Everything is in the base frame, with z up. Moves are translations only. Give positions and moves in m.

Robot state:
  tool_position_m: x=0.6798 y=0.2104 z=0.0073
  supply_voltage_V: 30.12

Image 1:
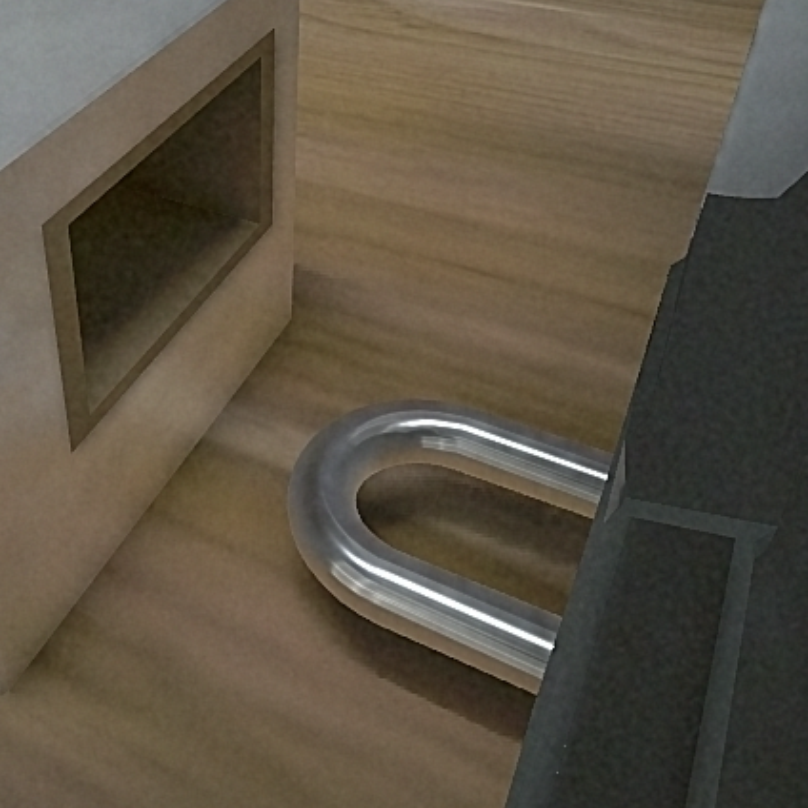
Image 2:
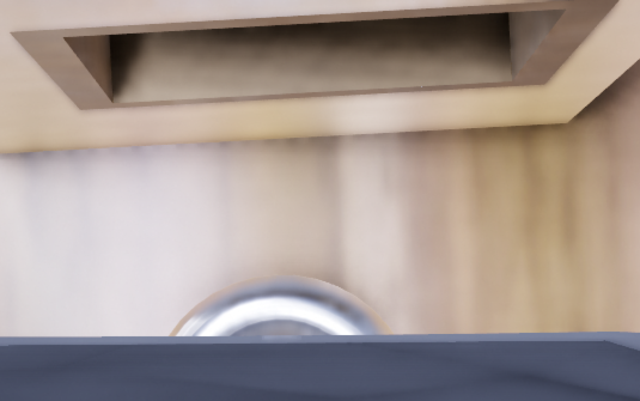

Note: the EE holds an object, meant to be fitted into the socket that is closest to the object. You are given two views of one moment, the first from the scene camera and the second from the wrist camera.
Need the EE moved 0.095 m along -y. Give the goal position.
x=0.6798 y=0.1154 z=0.0073
